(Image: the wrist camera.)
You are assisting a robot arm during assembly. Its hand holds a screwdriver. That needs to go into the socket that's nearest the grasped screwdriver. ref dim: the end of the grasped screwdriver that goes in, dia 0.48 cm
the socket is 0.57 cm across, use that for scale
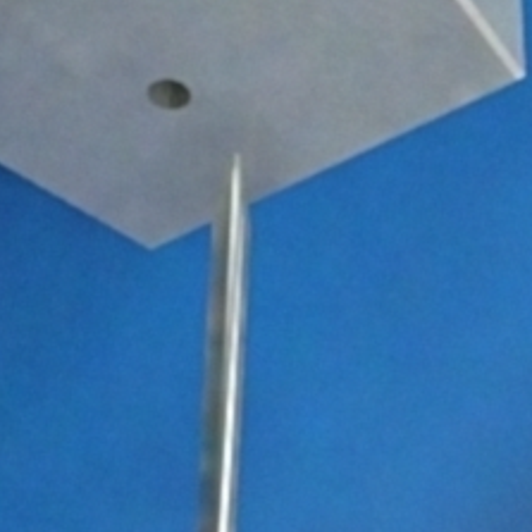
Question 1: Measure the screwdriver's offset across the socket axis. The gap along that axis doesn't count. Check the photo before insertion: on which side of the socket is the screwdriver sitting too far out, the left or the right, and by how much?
The right, 8.8 mm
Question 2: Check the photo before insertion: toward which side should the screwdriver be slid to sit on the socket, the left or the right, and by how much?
The left, 8.8 mm
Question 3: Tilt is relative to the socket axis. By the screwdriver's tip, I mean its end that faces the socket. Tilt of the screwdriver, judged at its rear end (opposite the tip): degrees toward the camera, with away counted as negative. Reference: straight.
-12.2°
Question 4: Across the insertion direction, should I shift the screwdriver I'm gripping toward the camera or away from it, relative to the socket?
I should shift it toward the camera.
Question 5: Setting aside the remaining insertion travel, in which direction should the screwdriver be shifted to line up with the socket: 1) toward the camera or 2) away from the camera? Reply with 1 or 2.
1
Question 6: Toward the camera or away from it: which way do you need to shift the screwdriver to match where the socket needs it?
Toward
